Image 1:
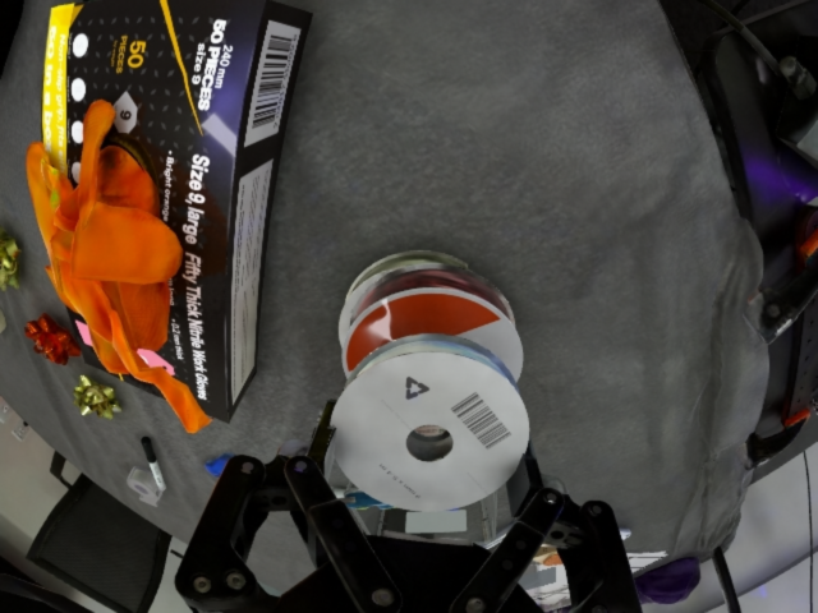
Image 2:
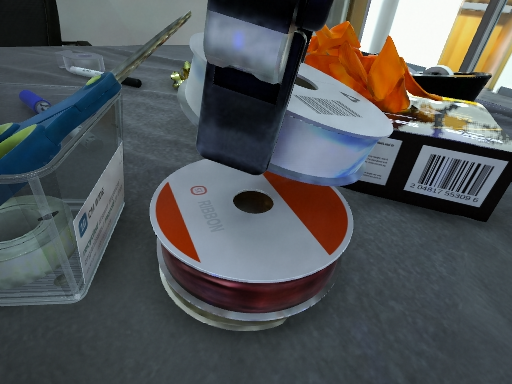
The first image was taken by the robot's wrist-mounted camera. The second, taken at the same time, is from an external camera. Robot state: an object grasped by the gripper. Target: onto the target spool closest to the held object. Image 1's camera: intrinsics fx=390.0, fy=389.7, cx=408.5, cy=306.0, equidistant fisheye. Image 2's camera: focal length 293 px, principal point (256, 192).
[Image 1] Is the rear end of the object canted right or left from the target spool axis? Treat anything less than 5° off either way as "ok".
ok

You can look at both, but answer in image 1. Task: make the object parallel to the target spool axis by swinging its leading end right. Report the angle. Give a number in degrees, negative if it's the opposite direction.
+1.3

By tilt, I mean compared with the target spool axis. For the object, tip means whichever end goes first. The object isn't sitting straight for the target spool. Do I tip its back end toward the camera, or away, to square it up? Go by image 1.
Away

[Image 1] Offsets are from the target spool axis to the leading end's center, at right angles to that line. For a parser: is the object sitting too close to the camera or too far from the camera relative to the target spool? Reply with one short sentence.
It is too close to the camera.
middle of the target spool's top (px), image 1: (432, 368)
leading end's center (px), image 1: (430, 418)
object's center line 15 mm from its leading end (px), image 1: (431, 437)
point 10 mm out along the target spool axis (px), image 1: (432, 381)
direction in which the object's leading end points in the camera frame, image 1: [0.04, -0.29, 0.96]
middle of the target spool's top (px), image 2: (253, 200)
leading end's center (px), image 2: (275, 123)
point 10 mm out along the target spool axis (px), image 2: (255, 183)
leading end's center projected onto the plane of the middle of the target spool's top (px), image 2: (266, 200)
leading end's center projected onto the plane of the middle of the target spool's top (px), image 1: (432, 359)
